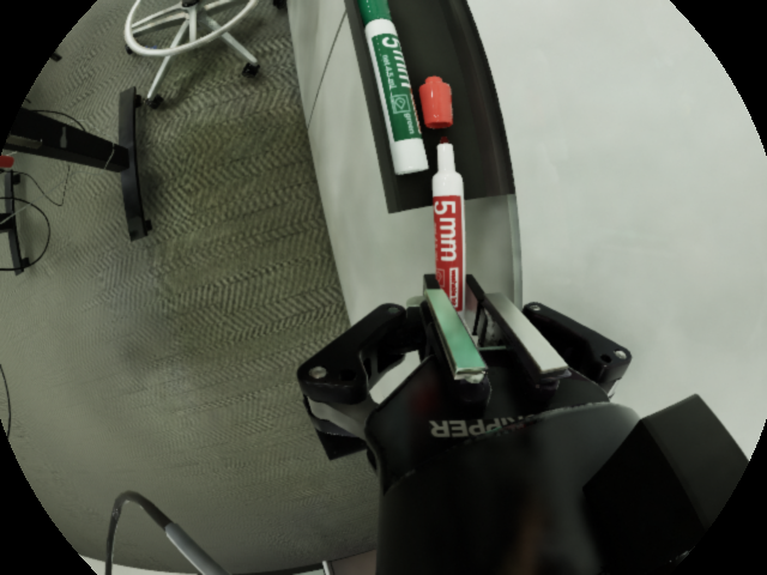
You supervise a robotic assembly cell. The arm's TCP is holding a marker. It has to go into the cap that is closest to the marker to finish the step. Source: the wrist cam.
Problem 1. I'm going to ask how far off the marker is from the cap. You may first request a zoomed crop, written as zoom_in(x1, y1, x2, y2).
zoom_in(390, 80, 510, 200)
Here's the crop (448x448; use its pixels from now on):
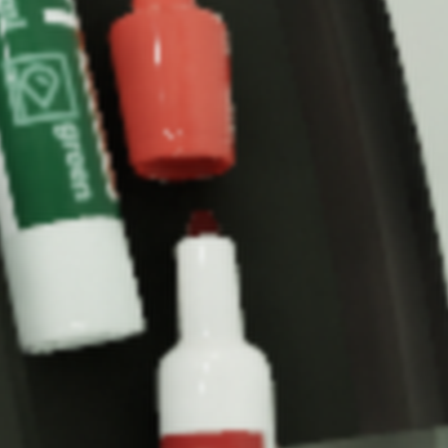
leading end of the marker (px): [201, 211]
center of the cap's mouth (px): [183, 168]
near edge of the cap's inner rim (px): [181, 155]
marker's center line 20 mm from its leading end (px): [211, 337]
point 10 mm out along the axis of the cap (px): [189, 229]
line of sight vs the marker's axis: 74 degrees
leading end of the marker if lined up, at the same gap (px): [187, 209]
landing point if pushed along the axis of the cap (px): [197, 170]
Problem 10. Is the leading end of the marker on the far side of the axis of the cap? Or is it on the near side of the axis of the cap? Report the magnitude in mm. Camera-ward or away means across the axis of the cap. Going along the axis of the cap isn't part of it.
Hard to tell from this view: somewhere between 2 mm to the near side and 9 mm to the far side. I'd look again from closer, or from another side.
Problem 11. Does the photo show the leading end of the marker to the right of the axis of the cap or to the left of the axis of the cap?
right
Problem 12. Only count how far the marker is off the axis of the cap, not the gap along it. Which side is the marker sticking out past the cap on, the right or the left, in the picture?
right
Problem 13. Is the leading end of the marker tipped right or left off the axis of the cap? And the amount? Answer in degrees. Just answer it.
0 degrees
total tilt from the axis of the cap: 2 degrees
